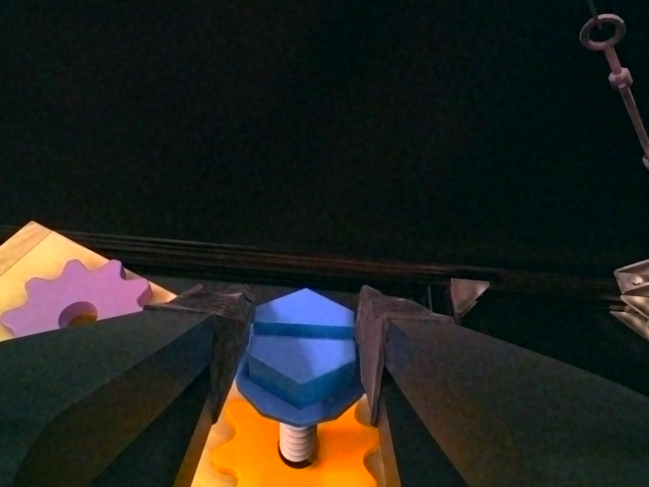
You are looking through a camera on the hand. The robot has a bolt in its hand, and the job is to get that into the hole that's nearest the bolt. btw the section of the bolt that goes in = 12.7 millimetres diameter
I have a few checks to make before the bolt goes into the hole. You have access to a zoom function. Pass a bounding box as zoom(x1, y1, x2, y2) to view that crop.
zoom(230, 347, 370, 487)
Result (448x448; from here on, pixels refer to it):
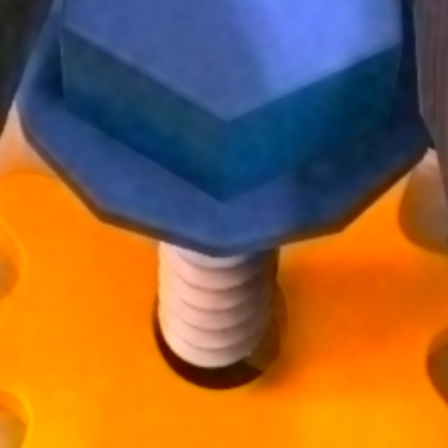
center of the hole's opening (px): (220, 316)
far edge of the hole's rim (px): (232, 249)
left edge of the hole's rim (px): (154, 304)
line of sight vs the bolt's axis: 24.4°
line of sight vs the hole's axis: 15.2°
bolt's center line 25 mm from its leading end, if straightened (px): (230, 227)
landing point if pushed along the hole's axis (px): (215, 320)

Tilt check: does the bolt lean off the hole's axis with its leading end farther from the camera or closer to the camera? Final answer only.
closer

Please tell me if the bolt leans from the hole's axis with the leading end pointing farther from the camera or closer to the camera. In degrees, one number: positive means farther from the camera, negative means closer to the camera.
-8.8

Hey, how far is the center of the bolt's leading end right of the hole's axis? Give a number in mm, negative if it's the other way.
-0.5

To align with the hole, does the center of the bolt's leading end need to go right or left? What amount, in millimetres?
0.5 mm right

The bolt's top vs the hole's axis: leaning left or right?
left

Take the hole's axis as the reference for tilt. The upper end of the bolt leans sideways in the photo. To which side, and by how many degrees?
Left, 2.9°

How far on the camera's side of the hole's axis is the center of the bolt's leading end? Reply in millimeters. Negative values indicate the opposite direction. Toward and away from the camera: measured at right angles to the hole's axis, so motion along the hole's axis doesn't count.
0.4
